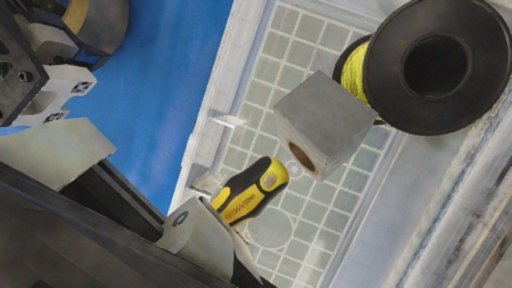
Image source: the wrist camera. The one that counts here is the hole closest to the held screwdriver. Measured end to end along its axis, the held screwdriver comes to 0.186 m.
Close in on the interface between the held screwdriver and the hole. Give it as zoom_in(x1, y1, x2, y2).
zoom_in(180, 100, 340, 260)
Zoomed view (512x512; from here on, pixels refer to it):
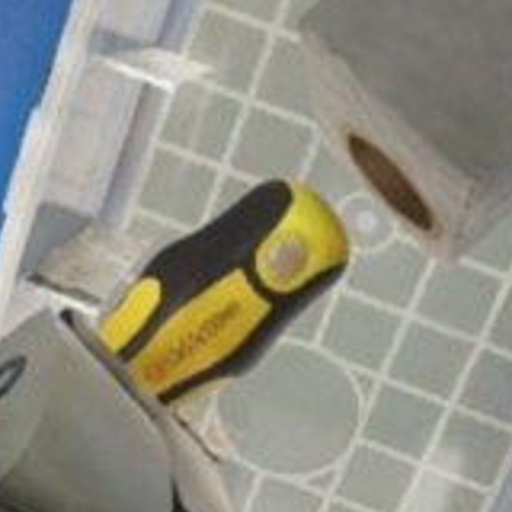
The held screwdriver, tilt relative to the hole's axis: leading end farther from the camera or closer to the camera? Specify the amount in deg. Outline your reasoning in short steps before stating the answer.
If it were straight, the held screwdriver would be seen about 80° from end-on
It's seen about 81° from end-on
Its rear end leans 81 - 80 = 1° farther from the camera, so its leading end points closer to the camera
Answer: 1 deg closer
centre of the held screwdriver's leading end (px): x=329, y=207
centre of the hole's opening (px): x=388, y=182
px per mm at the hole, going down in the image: 4.7
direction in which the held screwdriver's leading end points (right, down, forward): [0.77, -0.62, 0.13]
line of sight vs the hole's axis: 76 deg
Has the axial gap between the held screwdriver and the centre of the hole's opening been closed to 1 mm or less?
no
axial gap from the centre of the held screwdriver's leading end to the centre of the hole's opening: 15.6 mm
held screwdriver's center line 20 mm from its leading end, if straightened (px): x=251, y=273
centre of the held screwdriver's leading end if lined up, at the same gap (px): x=334, y=228
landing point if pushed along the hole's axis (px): x=388, y=157
